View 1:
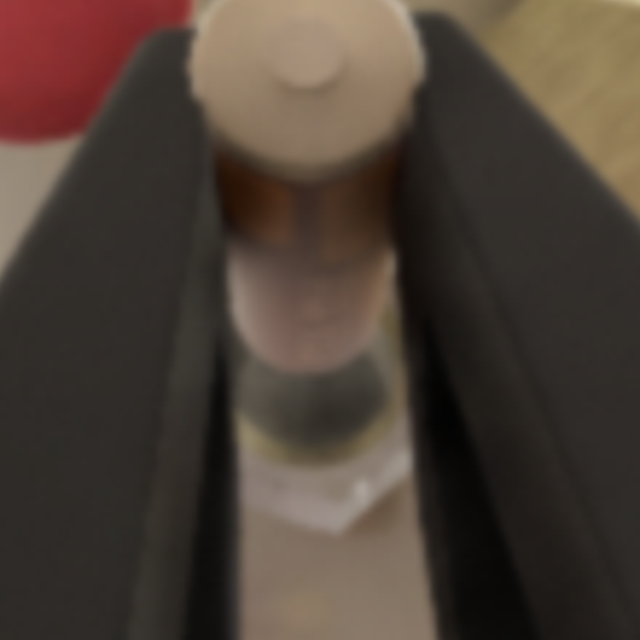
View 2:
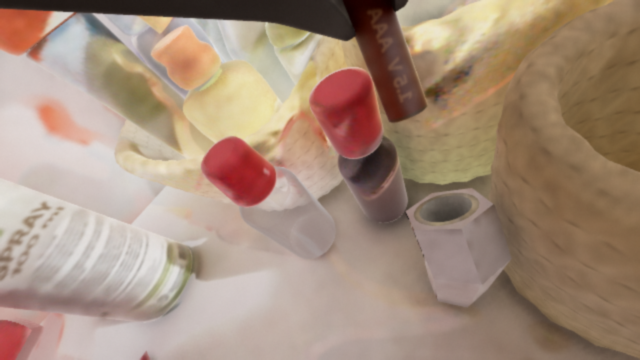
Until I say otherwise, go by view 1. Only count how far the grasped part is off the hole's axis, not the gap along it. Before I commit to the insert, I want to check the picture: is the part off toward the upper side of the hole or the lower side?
It's off toward the lower side in the picture.

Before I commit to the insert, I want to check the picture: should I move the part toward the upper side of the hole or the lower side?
Move it toward the upper side in the picture.

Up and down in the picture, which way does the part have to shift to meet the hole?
Up

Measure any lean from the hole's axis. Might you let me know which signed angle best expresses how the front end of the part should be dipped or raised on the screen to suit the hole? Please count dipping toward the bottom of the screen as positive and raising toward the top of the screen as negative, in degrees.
+2.4°

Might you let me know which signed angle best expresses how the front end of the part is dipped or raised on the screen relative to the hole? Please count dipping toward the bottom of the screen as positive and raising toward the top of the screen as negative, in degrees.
-2.4°

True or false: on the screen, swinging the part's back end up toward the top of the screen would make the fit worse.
False
